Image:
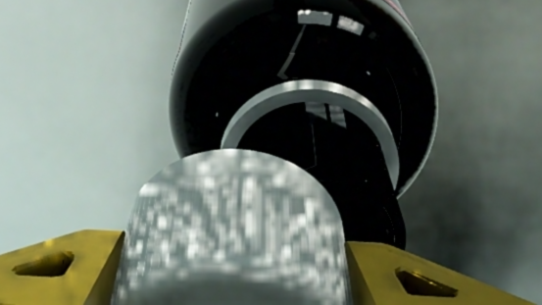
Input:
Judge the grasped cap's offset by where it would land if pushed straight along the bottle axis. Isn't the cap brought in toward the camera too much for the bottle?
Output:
Yes

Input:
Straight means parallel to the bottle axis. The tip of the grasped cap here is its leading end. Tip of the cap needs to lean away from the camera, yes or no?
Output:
Yes

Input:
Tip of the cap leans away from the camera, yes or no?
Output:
No

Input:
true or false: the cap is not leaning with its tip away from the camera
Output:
true

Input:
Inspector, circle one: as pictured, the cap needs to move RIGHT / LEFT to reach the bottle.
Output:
Right
